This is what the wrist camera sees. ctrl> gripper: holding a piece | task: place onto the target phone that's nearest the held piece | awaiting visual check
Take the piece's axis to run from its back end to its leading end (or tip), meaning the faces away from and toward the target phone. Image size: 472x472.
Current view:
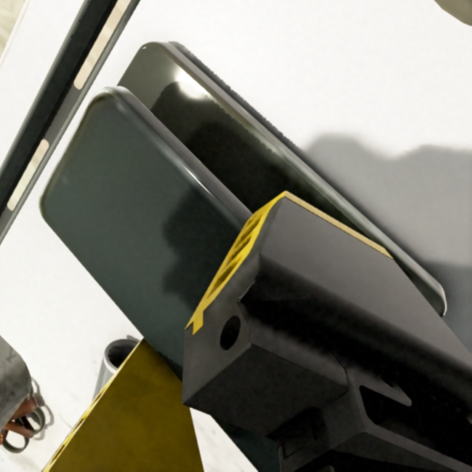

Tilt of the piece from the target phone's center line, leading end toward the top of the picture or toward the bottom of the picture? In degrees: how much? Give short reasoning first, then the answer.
Leading end at (203, 279)
10 mm back along its center line: (190, 290)
If it were straight, that would be at (192, 292)
The difference has a component of 1.1 px toward the top of the picture
At about 2.46 px/mm, that's 1.1 / 2.46 = 0.4 mm
Its back end leans asin(0.4 / 10) = 2° that way, so its leading end points toward the bottom of the picture
Answer: down, 2°

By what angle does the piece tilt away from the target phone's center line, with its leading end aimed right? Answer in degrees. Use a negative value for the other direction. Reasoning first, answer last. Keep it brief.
Leading end at (203, 279)
10 mm back along its center line: (190, 290)
If it were straight, that would be at (192, 292)
The difference has a component of 2.4 px left
At about 2.61 px/mm, that's 2.4 / 2.61 = 0.9 mm
Its back end leans asin(0.9 / 10) = 5° that way, so its leading end points right
Answer: 5

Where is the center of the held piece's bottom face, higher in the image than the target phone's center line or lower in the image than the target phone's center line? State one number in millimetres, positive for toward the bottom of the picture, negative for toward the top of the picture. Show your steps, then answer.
Leading end at (203, 279), target phone at (232, 227)
Gap along the axis ≈ 32.3 mm
Pushed straight on, it lands at (231, 246)
Its miss has a component of 19.5 px toward the bottom of the picture
Scale that way ≈ 2.09 px/mm
Offset = 19.5 / 2.09 = 9.3 mm
Answer: 9.3
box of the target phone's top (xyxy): [66, 31, 457, 404]
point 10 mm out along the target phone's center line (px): (224, 235)
